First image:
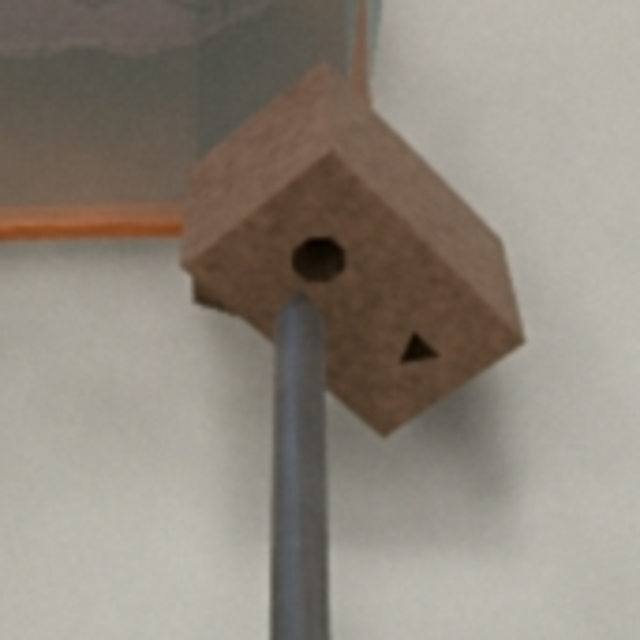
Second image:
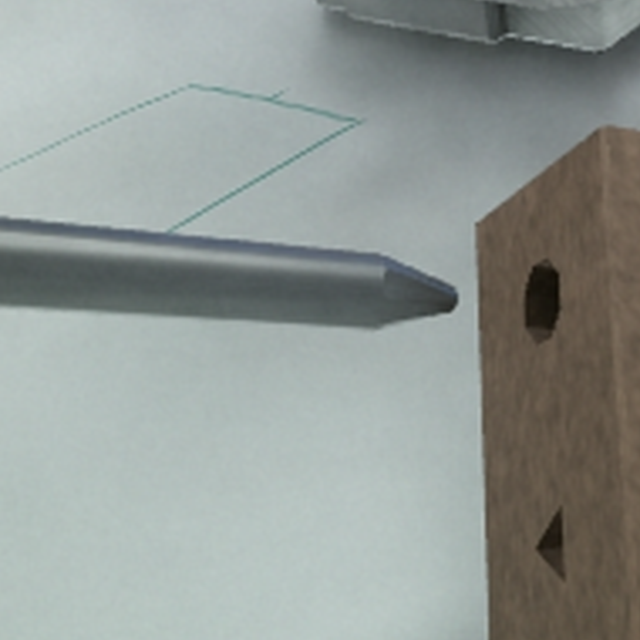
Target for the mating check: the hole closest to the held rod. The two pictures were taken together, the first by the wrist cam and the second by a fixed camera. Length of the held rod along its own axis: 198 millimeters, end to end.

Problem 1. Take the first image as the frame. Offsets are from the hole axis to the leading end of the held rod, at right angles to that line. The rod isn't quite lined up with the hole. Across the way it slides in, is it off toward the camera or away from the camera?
away

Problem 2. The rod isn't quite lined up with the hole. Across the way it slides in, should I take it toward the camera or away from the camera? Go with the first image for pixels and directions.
toward

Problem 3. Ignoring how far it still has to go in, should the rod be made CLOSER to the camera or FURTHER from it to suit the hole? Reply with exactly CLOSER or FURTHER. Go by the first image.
CLOSER

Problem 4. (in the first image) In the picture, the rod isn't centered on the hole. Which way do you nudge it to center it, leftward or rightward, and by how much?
Rightward, 3 mm

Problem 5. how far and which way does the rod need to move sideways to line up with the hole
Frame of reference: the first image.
3 mm right
